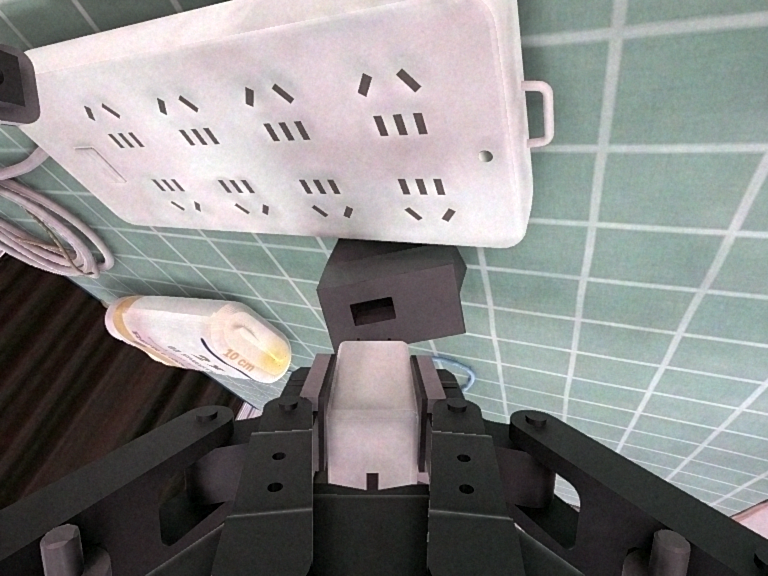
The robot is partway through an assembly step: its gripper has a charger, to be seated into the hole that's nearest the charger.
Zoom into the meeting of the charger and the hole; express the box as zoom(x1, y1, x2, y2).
zoom(260, 260, 470, 470)
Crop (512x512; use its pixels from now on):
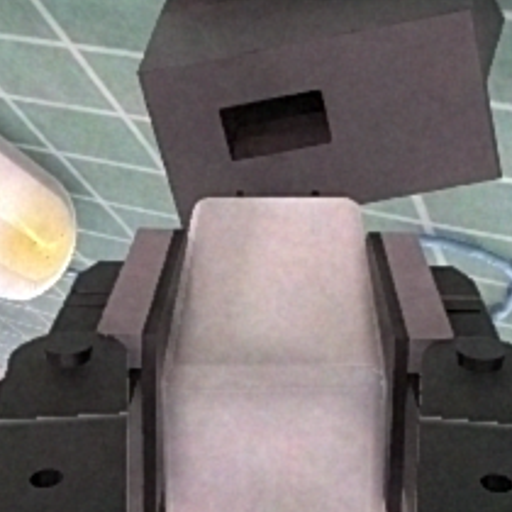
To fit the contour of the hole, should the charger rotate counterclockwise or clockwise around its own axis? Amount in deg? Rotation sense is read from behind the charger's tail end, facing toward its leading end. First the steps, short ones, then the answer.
Across its leading end, its midline runs from [235, 206] to [319, 206]
Matched to the hole, that would run from [236, 215] to [318, 198]
So it's rolled about 13° clockwise
Answer: 13 degrees counterclockwise
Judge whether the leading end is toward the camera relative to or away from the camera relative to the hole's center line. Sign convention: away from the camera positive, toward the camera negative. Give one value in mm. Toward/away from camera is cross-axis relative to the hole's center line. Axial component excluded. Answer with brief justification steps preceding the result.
Leading end at [277, 206], hole at [275, 125]
Gap along the axis ≈ 10.8 mm
Pushed straight in, it lands at [279, 177]
Its miss has a component of 51.3 px away from the camera
Scale that way ≈ 5.09 px/mm
Offset = 51.3 / 5.09 = 10.1 mm
Answer: +10.1
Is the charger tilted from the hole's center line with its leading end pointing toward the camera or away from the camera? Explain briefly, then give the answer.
If it were straight, the charger would be seen about 29° from end-on
It's seen about 24° from end-on
Its tail end leans 29 - 24 = 5° toward the camera, so its leading end points away from the camera
Answer: Away
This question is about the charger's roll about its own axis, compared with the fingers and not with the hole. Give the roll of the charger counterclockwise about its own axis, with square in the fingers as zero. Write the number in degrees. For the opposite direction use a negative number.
+1
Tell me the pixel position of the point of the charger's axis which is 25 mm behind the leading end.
[276, 277]
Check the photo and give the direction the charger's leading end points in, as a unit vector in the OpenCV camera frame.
[-0.02, -0.29, 0.96]
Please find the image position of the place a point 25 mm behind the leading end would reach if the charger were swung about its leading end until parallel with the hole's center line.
[272, 289]
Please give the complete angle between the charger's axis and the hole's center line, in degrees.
5
